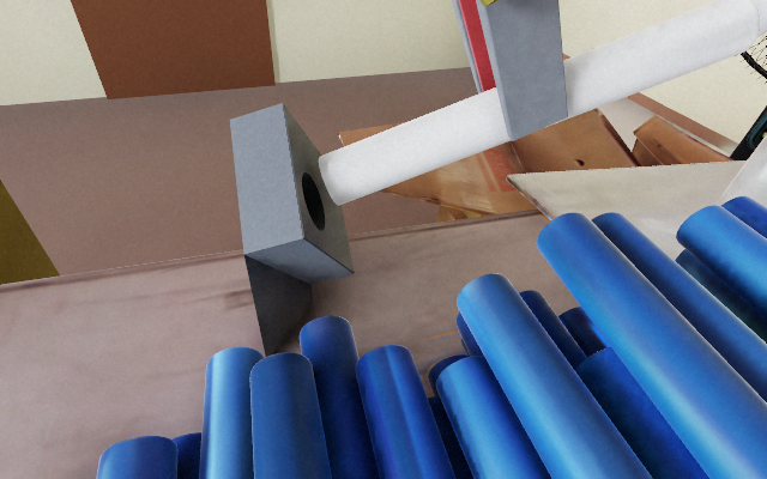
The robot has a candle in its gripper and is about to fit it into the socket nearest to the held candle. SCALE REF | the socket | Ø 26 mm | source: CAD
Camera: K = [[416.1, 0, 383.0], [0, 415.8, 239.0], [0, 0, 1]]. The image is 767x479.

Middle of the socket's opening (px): (314, 201)
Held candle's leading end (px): (328, 181)
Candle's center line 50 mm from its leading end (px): (433, 141)
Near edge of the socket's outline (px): (306, 204)
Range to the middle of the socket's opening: 18.4 cm
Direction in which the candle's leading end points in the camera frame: [-0.94, 0.34, 0.10]
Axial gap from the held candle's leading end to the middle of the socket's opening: 0.65 cm
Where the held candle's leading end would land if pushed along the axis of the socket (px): (314, 185)
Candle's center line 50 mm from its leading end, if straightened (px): (436, 150)
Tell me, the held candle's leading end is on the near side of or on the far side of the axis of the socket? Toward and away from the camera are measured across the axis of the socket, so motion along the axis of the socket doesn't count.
Far side
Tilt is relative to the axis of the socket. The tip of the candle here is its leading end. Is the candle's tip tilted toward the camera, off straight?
Yes.
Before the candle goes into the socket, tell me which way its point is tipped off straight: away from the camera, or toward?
Toward
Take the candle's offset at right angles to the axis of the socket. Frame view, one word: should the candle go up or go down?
down
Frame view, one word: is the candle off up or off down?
up
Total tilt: 6°
